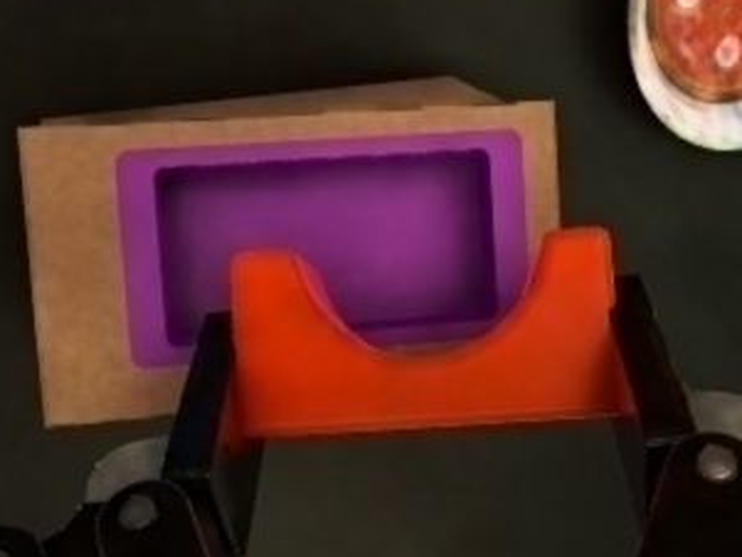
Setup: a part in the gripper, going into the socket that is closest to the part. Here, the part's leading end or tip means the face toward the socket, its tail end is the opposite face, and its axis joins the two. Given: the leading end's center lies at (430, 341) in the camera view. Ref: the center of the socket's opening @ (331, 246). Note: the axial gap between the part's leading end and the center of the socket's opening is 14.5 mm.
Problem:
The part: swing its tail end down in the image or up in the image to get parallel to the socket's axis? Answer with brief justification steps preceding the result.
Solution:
Leading end at (430, 341)
20 mm back along its center line: (425, 334)
If it were straight, that would be at (452, 361)
The difference has a component of 26.2 px up in the image
At about 5.97 px/mm, that's 26.2 / 5.97 = 4.4 mm
Its tail end leans asin(4.4 / 20) = 13° that way, so its leading end points down in the image
Final answer: down
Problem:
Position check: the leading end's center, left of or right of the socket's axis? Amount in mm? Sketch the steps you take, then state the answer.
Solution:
Leading end at (430, 341), socket at (331, 246)
Gap along the axis ≈ 14.5 mm
Pushed straight in, it lands at (416, 329)
Its miss has a component of 85.2 px right
Scale that way ≈ 4.98 px/mm
Offset = 85.2 / 4.98 = 17.1 mm
Final answer: right, 17.1 mm
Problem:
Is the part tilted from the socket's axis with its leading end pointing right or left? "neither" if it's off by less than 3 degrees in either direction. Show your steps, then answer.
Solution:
Leading end at (430, 341)
20 mm back along its center line: (425, 334)
If it were straight, that would be at (452, 361)
The difference has a component of 26.1 px left
At about 5.92 px/mm, that's 26.1 / 5.92 = 4.4 mm
Its tail end leans asin(4.4 / 20) = 13° that way, so its leading end points right
Final answer: right
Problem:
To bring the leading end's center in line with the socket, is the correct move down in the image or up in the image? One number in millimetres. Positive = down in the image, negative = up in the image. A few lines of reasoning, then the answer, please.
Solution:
Leading end at (430, 341), socket at (331, 246)
Gap along the axis ≈ 14.5 mm
Pushed straight in, it lands at (416, 329)
Its miss has a component of 84.5 px down in the image
Scale that way ≈ 4.99 px/mm
Offset = 84.5 / 4.99 = 16.9 mm
Final answer: -16.9
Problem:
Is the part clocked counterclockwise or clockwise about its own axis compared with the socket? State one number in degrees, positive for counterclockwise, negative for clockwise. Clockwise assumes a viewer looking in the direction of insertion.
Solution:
-1
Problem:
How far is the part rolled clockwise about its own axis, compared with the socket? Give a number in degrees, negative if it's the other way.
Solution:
1
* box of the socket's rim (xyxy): [152, 148, 498, 348]
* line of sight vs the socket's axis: 6 degrees
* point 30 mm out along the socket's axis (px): (346, 258)
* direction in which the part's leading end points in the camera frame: [0.06, 0.15, 0.99]
